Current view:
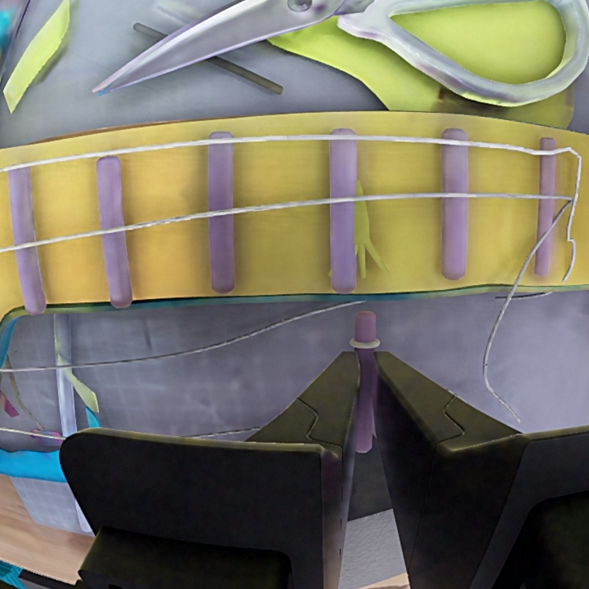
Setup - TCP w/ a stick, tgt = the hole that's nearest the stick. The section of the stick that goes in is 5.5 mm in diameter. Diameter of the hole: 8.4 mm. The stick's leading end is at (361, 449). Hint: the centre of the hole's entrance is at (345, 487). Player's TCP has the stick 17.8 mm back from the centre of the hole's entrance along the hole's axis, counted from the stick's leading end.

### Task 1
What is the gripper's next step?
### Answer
Swing the stick's tail end 8 degrees to the near side, pivoting on its leading end. Move the stick 4.4 mm left and 2.6 mm to the far side. Then push it straight in.
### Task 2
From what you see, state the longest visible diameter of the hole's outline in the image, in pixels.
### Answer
27 px
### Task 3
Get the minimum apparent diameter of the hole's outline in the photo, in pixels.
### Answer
17 px
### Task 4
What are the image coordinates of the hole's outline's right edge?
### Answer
(358, 488)
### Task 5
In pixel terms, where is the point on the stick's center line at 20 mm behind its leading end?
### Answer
(363, 385)
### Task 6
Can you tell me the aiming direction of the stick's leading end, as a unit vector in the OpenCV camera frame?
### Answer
[0.00, 0.99, 0.13]
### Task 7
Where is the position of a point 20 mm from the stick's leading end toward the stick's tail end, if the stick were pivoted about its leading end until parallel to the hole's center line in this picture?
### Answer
(364, 389)
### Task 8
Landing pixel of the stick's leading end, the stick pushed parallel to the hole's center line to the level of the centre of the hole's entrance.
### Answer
(359, 493)
